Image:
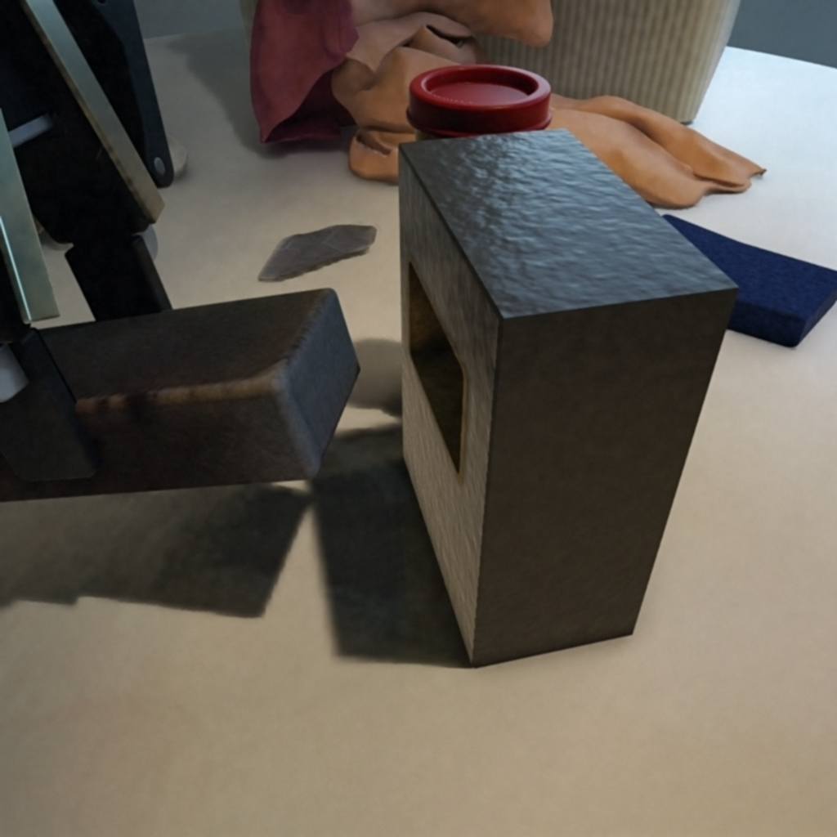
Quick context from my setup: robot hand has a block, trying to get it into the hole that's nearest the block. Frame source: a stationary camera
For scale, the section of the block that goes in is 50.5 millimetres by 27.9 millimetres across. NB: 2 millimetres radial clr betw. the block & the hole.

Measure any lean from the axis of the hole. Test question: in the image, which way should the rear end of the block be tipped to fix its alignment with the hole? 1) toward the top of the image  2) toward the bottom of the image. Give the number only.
2
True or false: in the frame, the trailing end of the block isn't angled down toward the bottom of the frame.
True
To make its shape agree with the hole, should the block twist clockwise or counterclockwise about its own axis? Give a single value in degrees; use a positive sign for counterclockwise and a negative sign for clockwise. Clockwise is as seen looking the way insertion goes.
-7
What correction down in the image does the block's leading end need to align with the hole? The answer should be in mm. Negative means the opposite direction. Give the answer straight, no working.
0
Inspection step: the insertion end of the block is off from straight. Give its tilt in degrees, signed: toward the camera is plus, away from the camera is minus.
26°
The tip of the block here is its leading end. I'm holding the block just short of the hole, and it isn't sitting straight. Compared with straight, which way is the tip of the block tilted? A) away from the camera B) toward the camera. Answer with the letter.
B
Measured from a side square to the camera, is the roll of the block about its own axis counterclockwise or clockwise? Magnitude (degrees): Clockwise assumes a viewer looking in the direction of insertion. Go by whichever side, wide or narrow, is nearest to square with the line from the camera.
clockwise, 30°
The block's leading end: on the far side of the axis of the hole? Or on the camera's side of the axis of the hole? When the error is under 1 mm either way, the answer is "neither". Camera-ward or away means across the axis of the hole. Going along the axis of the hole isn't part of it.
neither
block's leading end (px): (328, 377)
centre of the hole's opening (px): (432, 361)
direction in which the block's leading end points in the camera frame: [0.96, -0.09, -0.27]
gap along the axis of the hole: 27 mm
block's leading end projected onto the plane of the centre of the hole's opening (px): (432, 362)
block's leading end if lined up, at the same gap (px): (328, 376)
